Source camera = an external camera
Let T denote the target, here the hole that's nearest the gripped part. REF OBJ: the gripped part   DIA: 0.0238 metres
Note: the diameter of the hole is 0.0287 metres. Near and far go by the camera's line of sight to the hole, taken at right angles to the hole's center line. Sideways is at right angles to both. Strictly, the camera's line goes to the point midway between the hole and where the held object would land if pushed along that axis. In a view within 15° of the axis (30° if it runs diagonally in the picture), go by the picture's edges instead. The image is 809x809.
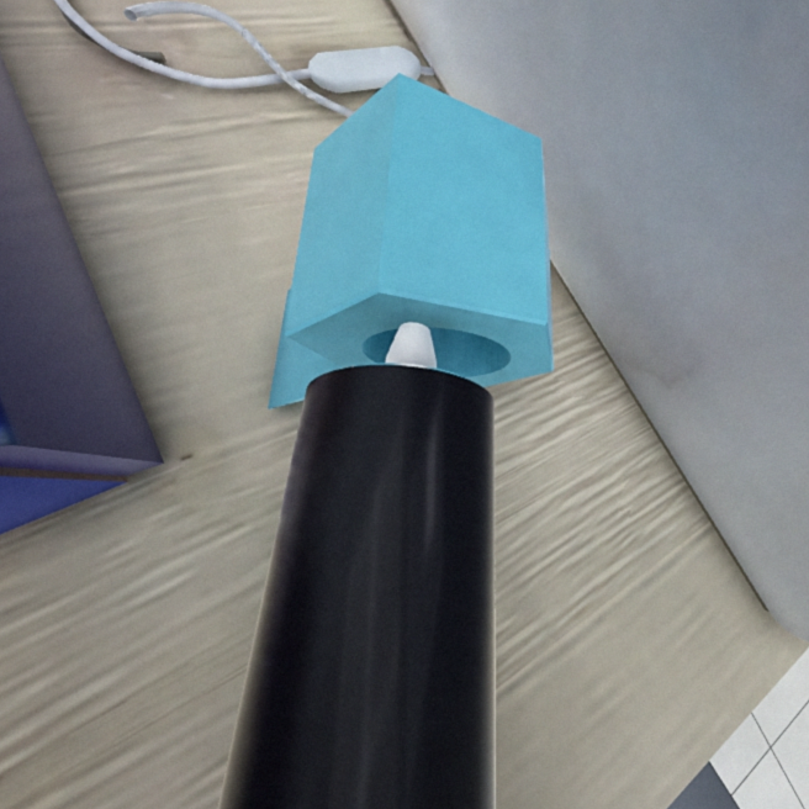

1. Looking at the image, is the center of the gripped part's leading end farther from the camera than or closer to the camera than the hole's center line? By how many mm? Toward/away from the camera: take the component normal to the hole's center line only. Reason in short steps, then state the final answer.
Leading end at [414, 330], hole at [440, 357]
Gap along the axis ≈ 3.2 mm
Pushed straight in, it lands at [416, 311]
Its miss has a component of 42.3 px closer to the camera
Scale that way ≈ 2.15 px/mm
Offset = 42.3 / 2.15 = 19.7 mm
=> closer, 19.7 mm
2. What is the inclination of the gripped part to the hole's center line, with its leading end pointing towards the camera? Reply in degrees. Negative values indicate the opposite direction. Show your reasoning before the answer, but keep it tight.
Leading end at [414, 330]
50 mm back along its center line: [375, 755]
If it were straight, that would be at [388, 722]
The difference has a component of 37.6 px closer to the camera
At about 5.36 px/mm, that's 37.6 / 5.36 = 7.0 mm
Its rear end leans asin(7.0 / 50) = 8° that way, so its leading end points farther from the camera
=> -8
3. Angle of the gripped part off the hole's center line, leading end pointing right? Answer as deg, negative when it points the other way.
+1
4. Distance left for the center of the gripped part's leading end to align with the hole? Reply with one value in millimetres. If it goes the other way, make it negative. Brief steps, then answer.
Leading end at [414, 330], hole at [440, 357]
Gap along the axis ≈ 3.2 mm
Pushed straight in, it lands at [416, 311]
Its miss has a component of 26.5 px left
Scale that way ≈ 5.9 px/mm
Offset = 26.5 / 5.9 = 4.5 mm
=> -4.5
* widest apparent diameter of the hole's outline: 150 px
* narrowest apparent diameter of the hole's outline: 49 px
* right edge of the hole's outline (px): [509, 362]
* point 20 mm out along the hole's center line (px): [436, 454]
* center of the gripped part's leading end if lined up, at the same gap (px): [440, 371]
